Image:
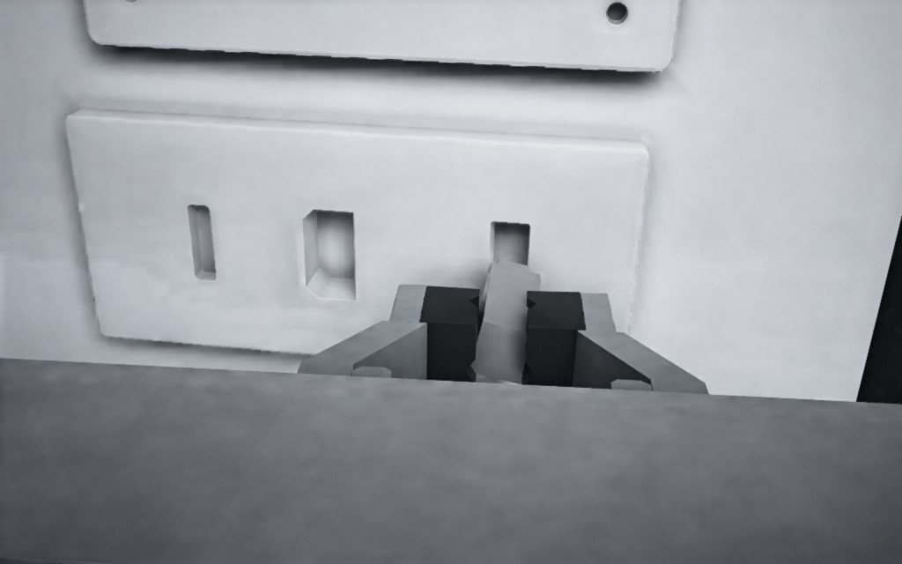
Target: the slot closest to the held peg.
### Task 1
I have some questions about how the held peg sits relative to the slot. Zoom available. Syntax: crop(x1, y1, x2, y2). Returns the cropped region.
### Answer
crop(350, 210, 620, 480)
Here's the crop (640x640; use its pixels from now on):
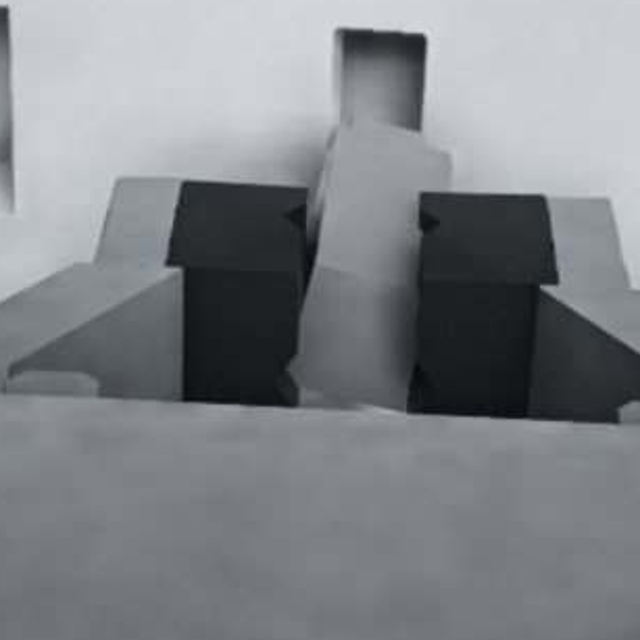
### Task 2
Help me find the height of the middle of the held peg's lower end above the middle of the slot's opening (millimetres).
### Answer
7
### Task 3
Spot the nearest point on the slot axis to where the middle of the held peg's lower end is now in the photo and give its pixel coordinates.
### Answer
[367, 178]
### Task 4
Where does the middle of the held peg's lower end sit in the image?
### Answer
[360, 225]
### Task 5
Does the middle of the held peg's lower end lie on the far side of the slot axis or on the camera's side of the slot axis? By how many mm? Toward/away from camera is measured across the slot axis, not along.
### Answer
4 mm to the far side
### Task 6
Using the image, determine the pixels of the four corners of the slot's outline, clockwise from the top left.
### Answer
[333, 28], [427, 34], [413, 254], [324, 247]
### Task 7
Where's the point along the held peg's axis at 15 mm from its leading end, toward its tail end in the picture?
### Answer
[359, 287]
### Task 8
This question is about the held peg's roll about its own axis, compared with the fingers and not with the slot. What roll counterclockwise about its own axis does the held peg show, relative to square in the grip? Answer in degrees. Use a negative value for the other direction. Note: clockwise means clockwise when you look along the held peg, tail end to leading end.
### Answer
-12.1
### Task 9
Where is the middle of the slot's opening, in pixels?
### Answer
[374, 143]
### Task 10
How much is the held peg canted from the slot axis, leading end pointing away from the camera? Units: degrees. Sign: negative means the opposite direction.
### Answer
8.5
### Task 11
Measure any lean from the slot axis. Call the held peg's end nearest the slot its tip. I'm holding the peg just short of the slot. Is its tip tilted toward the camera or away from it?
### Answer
Away from the camera.
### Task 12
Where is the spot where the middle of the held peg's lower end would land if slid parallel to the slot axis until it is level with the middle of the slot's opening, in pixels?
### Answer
[368, 189]
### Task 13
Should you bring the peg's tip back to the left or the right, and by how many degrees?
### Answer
The right, 3.2°
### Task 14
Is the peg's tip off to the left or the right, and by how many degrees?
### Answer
The left, 3.2°
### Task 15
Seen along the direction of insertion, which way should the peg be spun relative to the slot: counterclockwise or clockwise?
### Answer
It should be spun counterclockwise.
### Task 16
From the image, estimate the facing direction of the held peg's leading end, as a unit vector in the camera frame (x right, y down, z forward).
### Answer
[0.06, -0.30, 0.95]
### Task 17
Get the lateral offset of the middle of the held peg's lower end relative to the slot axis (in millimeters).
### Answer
4
